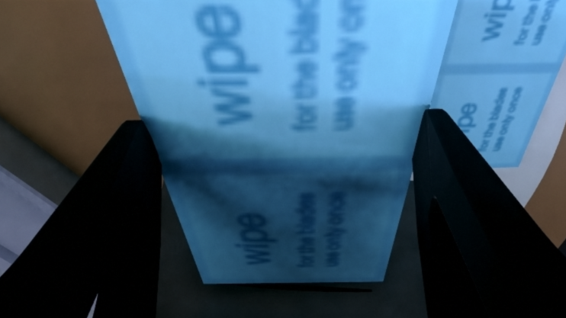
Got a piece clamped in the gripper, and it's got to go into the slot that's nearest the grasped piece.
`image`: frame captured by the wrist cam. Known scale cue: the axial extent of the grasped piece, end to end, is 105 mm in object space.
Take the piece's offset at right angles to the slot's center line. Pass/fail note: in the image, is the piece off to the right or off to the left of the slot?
Off to the right
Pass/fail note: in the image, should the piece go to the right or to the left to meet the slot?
To the left
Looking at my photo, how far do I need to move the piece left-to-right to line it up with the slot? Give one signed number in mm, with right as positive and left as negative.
-1 mm
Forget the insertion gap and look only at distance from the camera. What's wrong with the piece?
Too close to the camera.
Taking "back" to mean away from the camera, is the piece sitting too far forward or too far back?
too far forward
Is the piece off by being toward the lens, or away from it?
Toward the lens, 2 mm.
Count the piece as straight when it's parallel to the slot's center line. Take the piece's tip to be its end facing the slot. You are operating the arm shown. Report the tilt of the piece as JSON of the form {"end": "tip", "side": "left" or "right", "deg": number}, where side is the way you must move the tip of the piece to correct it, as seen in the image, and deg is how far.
{"end": "tip", "side": "left", "deg": 9}
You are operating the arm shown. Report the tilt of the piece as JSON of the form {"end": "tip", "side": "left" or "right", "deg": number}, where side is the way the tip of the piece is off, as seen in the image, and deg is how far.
{"end": "tip", "side": "right", "deg": 9}
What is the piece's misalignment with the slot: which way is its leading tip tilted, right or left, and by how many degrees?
Right, 9 degrees
